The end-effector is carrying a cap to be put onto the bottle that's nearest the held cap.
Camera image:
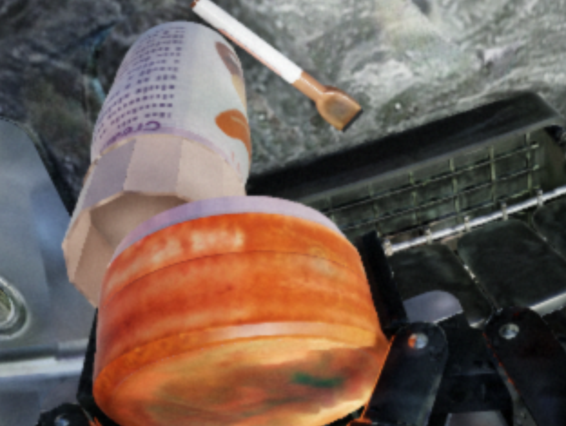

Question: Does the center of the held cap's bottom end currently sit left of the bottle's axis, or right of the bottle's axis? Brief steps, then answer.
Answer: Leading end at (230,274), bottle at (154,266)
Gap along the axis ≈ 29.5 mm
Pushed straight on, it lands at (229,212)
Its miss has a component of 70.0 px right
Scale that way ≈ 3.06 px/mm
Offset = 70.0 / 3.06 = 22.9 mm
=> right

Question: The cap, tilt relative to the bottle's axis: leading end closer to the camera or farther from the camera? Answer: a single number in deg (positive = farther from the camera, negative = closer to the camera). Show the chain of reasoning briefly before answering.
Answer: If it were straight, the cap would be seen about 42° from end-on
It's seen about 56° from end-on
Its tail end leans 56 - 42 = 14° farther from the camera, so its leading end points closer to the camera
=> -14

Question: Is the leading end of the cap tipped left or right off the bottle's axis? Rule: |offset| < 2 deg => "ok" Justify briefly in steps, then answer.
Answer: Leading end at (230,274)
30 mm back along its center line: (243,371)
If it were straight, that would be at (231,357)
The difference has a component of 14.3 px right
At about 4.17 px/mm, that's 14.3 / 4.17 = 3.4 mm
Its tail end leans asin(3.4 / 30) = 7° that way, so its leading end points left
=> left

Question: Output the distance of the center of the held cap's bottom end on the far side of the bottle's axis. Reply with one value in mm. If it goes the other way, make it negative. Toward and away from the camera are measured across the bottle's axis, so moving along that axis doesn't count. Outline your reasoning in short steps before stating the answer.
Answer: Leading end at (230,274), bottle at (154,266)
Gap along the axis ≈ 29.5 mm
Pushed straight on, it lands at (229,212)
Its miss has a component of 60.3 px closer to the camera
Scale that way ≈ 2.34 px/mm
Offset = 60.3 / 2.34 = 25.8 mm
=> -25.8
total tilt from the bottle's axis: 15 deg
